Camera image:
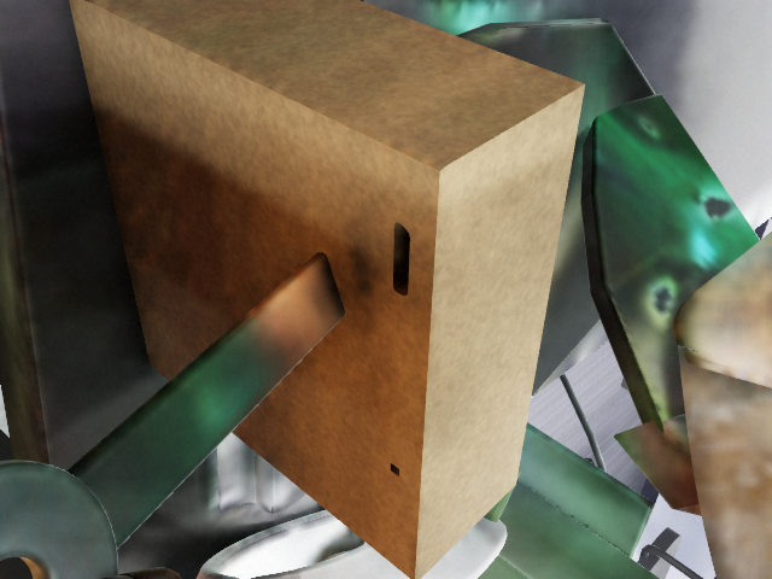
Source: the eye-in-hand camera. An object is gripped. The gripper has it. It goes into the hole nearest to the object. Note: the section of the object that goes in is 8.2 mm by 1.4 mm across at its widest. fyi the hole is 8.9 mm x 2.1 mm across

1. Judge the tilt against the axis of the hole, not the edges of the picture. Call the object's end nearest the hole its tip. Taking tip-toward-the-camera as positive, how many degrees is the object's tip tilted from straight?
-12 degrees

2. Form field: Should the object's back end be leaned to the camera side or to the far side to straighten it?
The back end should be leaned 12° to the far side.

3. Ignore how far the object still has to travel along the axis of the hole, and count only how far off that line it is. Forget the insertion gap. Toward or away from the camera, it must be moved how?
Toward the camera

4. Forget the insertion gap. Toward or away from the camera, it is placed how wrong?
Too far away from the camera

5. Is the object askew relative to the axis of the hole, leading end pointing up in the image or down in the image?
Up

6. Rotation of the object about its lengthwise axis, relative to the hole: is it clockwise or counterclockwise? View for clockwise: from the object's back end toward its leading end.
Counterclockwise

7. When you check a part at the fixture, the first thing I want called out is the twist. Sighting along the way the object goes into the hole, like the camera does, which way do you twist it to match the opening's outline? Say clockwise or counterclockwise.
clockwise
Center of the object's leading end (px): (334,281)
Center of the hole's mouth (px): (401,260)
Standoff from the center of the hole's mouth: 0.3 cm
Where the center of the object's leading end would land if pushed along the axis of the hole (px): (352,270)
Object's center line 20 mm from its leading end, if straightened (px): (184,378)
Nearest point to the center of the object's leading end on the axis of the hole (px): (383,272)
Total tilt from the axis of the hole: 15 degrees
